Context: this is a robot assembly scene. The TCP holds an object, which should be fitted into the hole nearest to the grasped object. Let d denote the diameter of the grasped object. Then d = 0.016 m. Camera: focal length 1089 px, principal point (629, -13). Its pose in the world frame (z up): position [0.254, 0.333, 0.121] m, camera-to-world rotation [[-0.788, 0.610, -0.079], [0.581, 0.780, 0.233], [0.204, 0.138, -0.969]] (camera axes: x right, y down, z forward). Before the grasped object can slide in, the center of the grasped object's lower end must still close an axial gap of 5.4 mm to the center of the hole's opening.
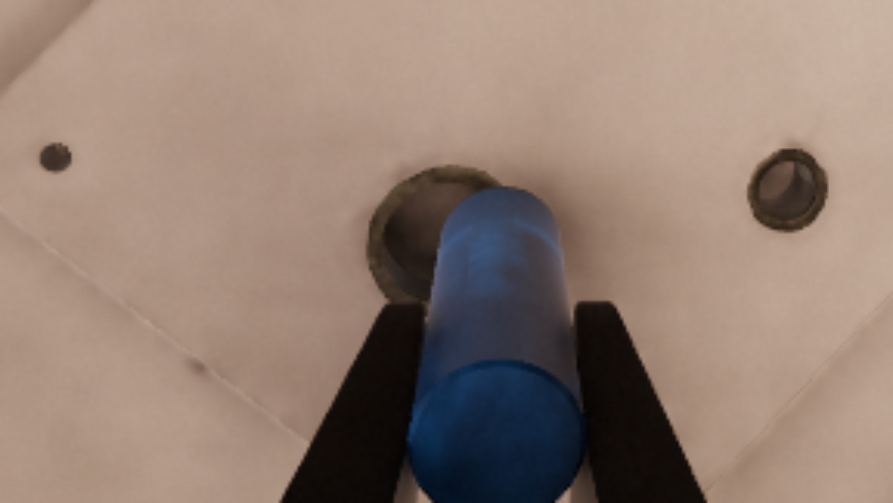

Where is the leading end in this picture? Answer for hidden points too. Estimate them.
(500, 242)
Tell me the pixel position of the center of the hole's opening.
(445, 243)
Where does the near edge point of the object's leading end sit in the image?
(491, 185)
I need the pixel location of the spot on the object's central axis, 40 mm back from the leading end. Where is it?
(498, 395)
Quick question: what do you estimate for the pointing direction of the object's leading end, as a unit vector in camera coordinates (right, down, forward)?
[-0.11, -0.14, 0.98]
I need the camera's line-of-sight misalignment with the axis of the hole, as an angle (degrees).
21.1 deg
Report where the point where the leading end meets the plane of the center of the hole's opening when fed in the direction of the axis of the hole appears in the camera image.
(497, 228)
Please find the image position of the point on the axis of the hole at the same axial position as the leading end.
(447, 258)
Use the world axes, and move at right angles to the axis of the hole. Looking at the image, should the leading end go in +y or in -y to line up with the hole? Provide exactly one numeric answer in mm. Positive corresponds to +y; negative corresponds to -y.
-2.9
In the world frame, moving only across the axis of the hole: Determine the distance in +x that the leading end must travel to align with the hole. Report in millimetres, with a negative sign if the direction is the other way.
6.7
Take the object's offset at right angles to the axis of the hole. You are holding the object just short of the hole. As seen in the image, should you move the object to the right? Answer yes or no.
No
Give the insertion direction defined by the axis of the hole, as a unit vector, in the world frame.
[0.00, 0.00, -1.00]
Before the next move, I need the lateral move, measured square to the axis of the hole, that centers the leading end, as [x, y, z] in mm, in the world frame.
[6.7, -2.9, 0.0]
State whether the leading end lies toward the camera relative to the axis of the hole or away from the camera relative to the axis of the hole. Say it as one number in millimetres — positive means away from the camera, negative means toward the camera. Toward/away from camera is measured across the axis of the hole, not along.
-0.6
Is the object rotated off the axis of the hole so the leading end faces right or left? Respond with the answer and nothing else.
Right
